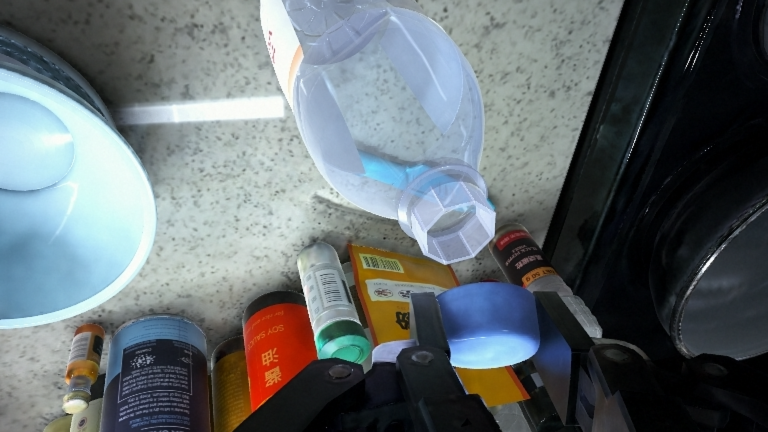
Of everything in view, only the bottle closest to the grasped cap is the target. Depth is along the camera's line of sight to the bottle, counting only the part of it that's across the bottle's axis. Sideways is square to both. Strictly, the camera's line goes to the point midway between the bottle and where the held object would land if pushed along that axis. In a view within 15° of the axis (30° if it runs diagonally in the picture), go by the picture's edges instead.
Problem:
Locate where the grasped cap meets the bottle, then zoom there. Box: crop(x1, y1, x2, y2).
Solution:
crop(360, 180, 590, 410)
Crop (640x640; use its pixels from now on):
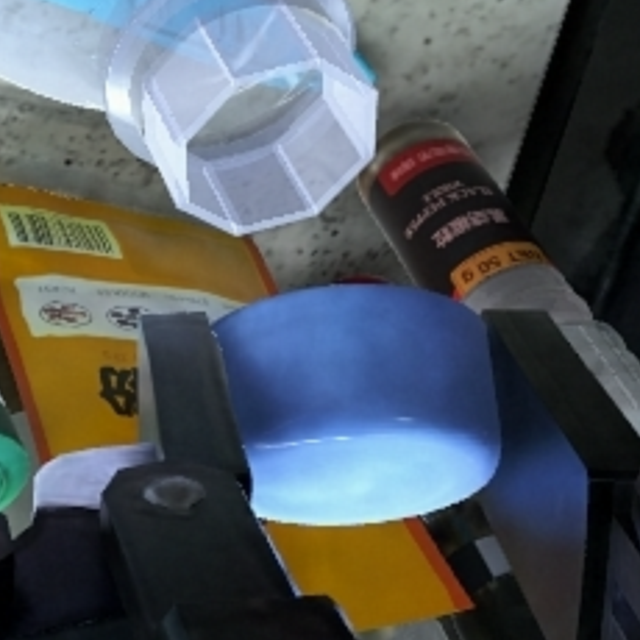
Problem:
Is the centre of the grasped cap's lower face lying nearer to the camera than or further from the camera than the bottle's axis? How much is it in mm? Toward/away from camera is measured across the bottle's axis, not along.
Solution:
8.2 mm further
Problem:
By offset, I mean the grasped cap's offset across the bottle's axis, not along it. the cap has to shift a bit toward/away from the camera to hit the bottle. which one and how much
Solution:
toward, 8.2 mm
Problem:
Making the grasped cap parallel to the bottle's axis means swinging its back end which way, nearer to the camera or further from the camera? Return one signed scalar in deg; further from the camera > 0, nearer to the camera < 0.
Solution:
-11
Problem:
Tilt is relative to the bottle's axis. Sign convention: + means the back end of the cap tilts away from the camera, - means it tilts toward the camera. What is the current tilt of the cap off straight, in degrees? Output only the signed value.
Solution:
+11
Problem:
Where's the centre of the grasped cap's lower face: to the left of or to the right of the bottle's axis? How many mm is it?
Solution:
5.0 mm left
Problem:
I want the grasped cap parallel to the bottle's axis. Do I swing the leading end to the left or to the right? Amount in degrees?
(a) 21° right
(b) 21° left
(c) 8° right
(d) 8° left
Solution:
b
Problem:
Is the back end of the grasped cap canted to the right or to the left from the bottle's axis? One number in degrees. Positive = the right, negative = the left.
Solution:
-21
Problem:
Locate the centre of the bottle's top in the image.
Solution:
(276, 150)
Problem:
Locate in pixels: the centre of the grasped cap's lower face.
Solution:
(337, 347)
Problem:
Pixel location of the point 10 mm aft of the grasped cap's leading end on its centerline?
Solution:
(347, 434)
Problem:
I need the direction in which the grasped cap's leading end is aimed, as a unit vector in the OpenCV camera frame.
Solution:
[-0.01, -0.84, 0.55]
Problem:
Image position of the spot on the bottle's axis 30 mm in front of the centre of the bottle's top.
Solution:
(384, 334)
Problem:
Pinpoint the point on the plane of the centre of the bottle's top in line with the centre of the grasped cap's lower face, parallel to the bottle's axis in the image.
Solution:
(263, 212)
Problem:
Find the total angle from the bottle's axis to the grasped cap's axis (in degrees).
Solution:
23
